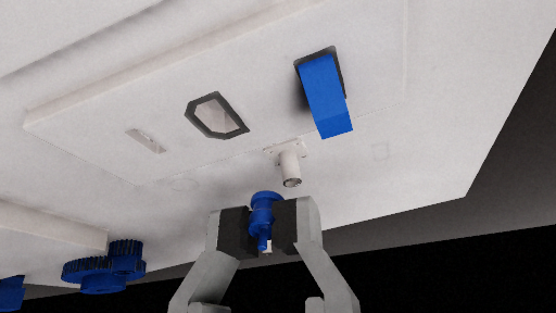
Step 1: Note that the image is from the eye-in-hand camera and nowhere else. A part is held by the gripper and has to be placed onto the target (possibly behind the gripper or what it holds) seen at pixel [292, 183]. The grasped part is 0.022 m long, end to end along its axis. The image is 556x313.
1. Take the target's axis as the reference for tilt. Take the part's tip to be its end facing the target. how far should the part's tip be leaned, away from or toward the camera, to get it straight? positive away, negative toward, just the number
-14.8°
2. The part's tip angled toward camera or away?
away
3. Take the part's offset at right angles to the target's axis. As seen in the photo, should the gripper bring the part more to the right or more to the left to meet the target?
It should bring it more to the right.
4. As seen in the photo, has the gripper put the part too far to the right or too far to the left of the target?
It has put it too far to the left.
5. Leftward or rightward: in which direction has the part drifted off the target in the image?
Leftward
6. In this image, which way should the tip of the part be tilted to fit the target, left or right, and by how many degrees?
Left, 11.2 degrees
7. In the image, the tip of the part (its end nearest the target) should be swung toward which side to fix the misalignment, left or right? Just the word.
left
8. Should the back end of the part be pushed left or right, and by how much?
Right, 11.2°
